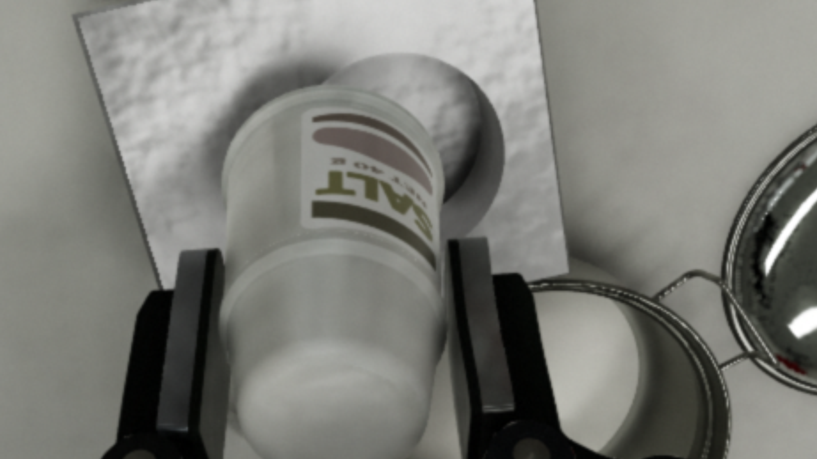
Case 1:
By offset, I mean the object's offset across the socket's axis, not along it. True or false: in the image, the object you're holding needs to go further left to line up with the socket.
False
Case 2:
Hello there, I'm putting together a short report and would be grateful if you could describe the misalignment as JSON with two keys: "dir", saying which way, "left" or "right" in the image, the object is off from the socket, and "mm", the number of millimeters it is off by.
{"dir": "left", "mm": 14.7}
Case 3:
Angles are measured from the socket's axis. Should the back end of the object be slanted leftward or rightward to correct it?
It should be slanted rightward.
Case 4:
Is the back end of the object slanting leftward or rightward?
It slants leftward.
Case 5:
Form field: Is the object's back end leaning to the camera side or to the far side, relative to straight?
The back end leans 11.6° to the far side.
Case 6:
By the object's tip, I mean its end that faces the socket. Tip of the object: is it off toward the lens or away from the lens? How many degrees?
Toward the lens, 11.6°
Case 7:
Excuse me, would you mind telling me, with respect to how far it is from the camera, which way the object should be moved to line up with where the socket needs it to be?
Farther from the camera
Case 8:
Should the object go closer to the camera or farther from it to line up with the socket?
Farther
